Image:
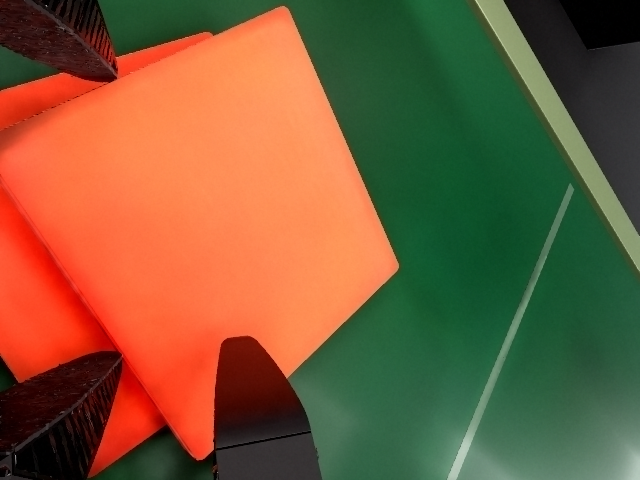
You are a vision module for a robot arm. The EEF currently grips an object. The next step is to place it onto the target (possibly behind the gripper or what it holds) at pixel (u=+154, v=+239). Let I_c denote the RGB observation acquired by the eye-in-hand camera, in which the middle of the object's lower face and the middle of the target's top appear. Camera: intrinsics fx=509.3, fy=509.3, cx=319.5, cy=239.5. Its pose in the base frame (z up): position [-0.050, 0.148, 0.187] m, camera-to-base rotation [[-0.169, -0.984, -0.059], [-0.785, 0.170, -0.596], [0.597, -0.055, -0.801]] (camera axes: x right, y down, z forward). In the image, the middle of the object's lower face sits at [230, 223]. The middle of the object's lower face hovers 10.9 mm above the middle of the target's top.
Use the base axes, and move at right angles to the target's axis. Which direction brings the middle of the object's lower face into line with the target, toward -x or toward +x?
-x
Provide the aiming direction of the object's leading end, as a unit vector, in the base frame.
[0.11, 0.01, -0.99]
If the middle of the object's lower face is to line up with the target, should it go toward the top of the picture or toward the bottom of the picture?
Down
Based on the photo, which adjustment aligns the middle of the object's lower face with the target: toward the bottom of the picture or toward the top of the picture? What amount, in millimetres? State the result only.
1.3 mm down
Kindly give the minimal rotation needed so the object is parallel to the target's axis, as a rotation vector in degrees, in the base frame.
[-1, 7, 0]
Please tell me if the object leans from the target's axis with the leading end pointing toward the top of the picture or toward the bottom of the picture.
Up
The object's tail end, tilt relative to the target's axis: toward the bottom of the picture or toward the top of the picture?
Down
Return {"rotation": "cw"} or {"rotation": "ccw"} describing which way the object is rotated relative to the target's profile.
{"rotation": "ccw"}
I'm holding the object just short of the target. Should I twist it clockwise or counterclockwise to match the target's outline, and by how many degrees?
Clockwise, 6.7 degrees.
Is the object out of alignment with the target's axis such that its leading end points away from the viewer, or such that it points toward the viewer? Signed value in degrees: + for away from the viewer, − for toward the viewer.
-0.8
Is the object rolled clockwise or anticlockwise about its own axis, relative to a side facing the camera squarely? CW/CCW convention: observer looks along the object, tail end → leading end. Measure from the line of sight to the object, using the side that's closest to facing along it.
Anticlockwise
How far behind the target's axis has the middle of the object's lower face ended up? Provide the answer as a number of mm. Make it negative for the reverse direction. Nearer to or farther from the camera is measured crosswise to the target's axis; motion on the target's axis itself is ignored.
29.1
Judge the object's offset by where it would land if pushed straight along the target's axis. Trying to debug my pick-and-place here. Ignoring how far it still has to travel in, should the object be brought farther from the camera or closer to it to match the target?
Closer
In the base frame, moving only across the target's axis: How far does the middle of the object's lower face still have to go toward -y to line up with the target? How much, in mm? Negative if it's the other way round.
-29.1
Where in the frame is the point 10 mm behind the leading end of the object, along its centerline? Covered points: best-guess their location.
[242, 224]
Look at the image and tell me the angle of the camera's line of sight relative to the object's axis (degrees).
28.6
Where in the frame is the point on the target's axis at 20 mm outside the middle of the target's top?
[172, 236]
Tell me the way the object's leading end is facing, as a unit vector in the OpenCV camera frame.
[-0.62, -0.06, 0.78]
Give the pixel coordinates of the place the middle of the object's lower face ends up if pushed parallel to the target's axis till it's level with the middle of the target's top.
[219, 225]
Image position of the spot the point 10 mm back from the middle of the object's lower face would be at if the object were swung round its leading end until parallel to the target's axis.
[241, 221]
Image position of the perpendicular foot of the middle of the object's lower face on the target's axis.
[163, 238]
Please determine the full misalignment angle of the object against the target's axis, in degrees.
6.6
